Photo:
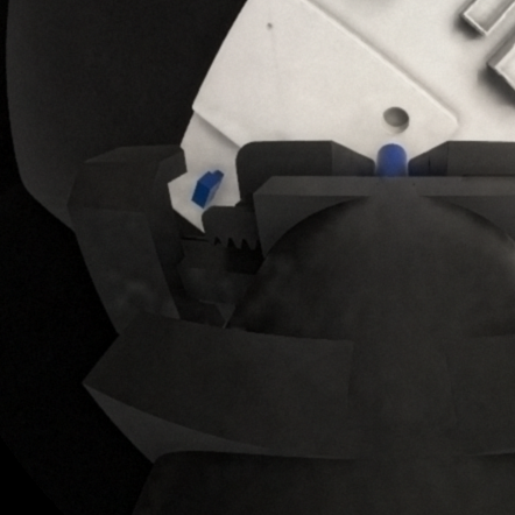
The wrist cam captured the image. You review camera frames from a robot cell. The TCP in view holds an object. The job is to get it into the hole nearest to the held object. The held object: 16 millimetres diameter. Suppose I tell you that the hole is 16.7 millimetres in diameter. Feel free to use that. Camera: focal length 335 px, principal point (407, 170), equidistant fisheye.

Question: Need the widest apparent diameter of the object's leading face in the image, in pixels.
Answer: 30 px
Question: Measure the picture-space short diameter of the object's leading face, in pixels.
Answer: 28 px
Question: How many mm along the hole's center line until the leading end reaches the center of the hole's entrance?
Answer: 29.9 mm
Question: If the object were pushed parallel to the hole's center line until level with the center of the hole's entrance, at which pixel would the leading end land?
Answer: (395, 137)
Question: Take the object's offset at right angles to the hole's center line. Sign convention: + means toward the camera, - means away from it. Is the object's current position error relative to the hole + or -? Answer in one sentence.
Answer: The error is -.
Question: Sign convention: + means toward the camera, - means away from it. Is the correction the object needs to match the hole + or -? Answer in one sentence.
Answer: The correction is +.
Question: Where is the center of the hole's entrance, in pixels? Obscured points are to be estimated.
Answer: (395, 120)
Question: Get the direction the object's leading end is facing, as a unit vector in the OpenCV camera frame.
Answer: [-0.04, -0.43, 0.90]
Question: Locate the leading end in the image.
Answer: (391, 157)
